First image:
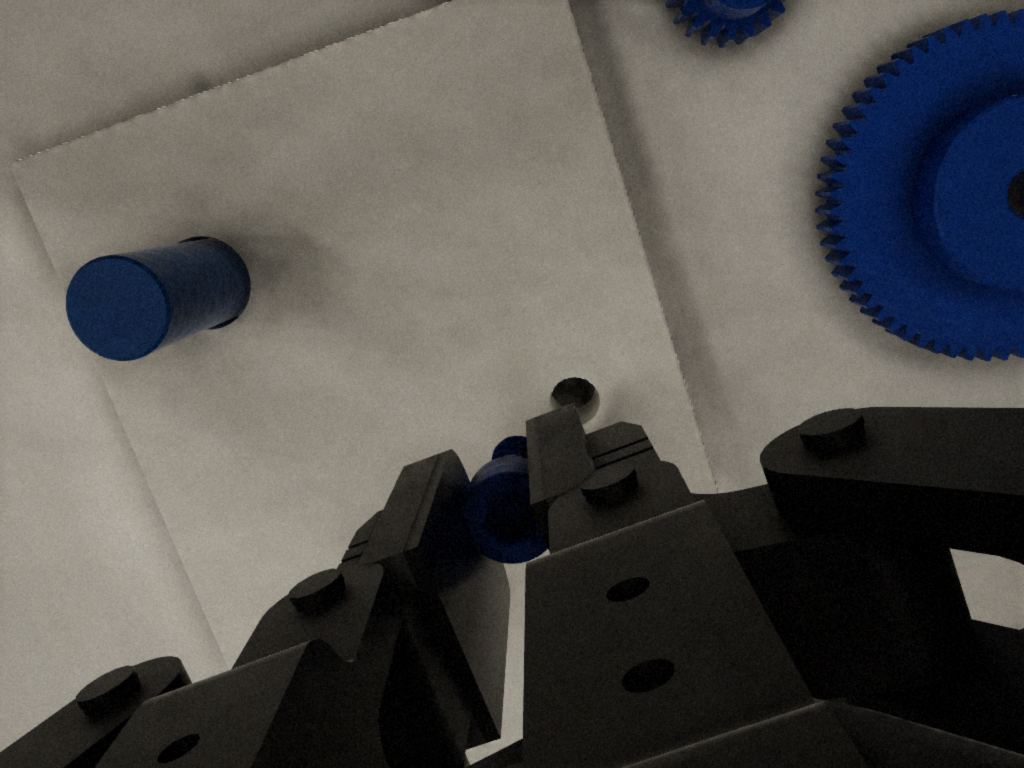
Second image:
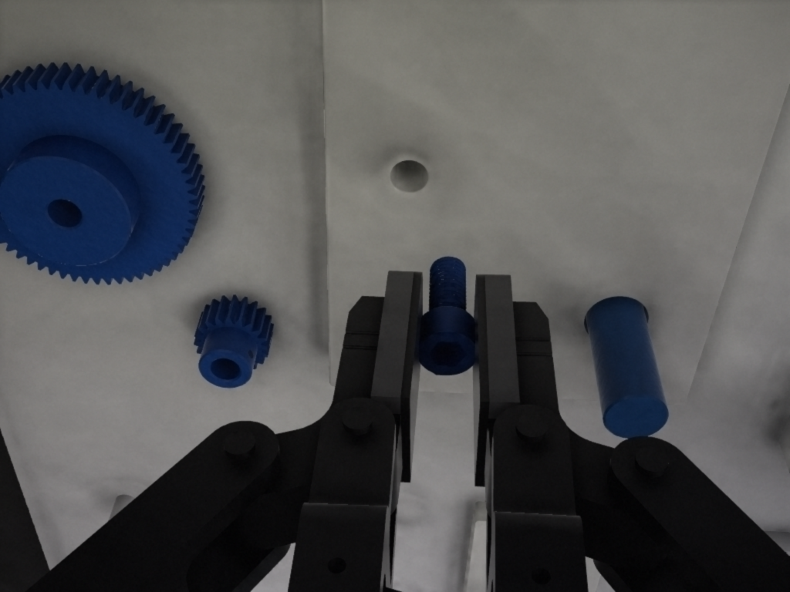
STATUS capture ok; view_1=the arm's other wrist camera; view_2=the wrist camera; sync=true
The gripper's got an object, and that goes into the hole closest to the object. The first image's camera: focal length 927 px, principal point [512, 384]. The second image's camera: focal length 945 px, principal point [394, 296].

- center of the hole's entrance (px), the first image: [574, 401]
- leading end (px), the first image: [517, 458]
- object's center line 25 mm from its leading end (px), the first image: [511, 515]
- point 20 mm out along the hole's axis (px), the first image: [578, 429]
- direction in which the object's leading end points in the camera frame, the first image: [0.04, -0.20, 0.98]
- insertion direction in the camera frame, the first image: [0.03, -0.21, 0.98]
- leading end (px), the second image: [447, 269]
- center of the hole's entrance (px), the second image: [409, 177]
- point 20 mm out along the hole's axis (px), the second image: [406, 225]
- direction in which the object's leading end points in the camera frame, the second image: [0.05, -0.65, 0.76]
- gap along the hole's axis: 33.0 mm
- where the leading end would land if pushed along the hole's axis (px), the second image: [448, 186]
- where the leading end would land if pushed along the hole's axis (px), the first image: [522, 407]
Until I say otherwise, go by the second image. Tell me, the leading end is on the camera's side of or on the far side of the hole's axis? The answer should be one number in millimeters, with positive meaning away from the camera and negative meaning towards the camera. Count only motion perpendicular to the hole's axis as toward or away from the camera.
2.2
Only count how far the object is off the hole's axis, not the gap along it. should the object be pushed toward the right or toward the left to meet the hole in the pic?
toward the left
